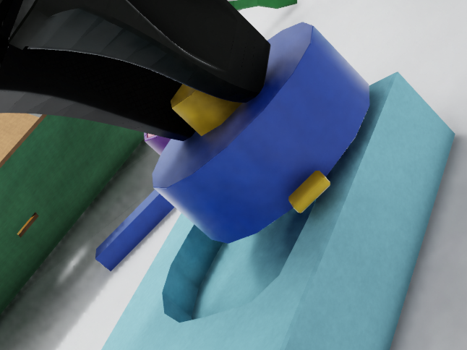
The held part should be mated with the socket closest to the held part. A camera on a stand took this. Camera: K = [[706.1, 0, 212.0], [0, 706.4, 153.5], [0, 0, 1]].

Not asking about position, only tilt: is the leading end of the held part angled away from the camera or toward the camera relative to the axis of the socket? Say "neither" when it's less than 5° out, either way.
neither
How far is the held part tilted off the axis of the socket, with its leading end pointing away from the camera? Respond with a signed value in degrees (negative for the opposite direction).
-1.2
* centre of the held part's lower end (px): [284, 158]
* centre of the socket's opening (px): [239, 227]
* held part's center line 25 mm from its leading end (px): [231, 106]
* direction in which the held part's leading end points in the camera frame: [0.71, 0.66, 0.26]
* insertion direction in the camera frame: [0.70, 0.65, 0.28]
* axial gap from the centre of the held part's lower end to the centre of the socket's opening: 0.0035 m
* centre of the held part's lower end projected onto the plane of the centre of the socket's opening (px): [292, 165]
